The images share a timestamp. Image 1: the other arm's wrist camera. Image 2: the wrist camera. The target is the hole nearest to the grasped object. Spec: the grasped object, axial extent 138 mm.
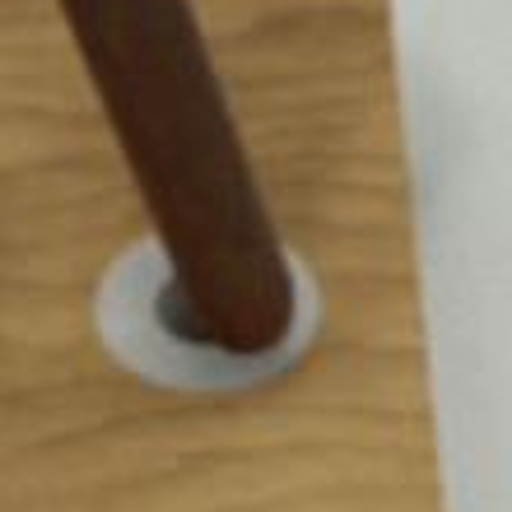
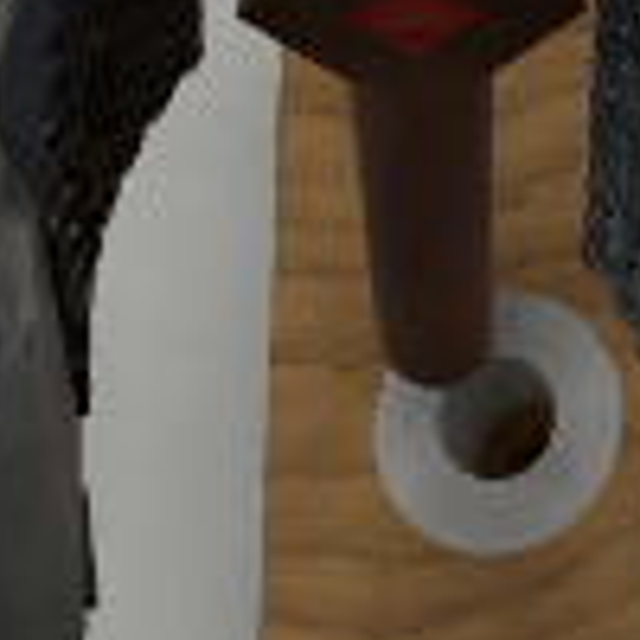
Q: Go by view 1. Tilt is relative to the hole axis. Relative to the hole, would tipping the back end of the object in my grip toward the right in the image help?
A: Yes

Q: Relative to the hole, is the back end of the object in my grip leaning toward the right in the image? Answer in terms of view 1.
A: No

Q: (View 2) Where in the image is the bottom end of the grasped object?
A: [436, 343]

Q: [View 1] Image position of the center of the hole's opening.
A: [207, 305]

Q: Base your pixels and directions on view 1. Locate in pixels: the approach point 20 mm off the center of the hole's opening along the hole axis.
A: [200, 159]

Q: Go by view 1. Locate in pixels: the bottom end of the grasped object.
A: [253, 324]

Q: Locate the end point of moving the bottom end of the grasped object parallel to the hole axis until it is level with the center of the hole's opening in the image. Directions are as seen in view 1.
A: [254, 347]

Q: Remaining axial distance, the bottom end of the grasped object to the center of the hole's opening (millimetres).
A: 3.4 mm

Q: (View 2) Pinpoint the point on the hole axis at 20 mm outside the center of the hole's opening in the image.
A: [435, 341]

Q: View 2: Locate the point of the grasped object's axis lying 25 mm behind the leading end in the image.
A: [429, 237]

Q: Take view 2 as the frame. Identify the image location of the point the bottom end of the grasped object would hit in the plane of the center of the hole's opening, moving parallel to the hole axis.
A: [446, 356]

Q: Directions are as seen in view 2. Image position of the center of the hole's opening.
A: [496, 417]

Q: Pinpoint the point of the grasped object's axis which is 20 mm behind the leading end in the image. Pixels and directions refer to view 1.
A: [197, 182]

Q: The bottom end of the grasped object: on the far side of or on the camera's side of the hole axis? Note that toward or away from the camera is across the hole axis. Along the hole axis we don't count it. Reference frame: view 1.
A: Camera's side

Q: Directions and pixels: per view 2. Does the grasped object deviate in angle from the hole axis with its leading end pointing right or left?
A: Left

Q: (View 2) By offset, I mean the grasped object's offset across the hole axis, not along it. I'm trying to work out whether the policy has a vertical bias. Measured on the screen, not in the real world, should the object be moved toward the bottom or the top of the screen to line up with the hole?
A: Bottom

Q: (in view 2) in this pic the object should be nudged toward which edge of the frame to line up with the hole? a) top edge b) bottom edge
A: b
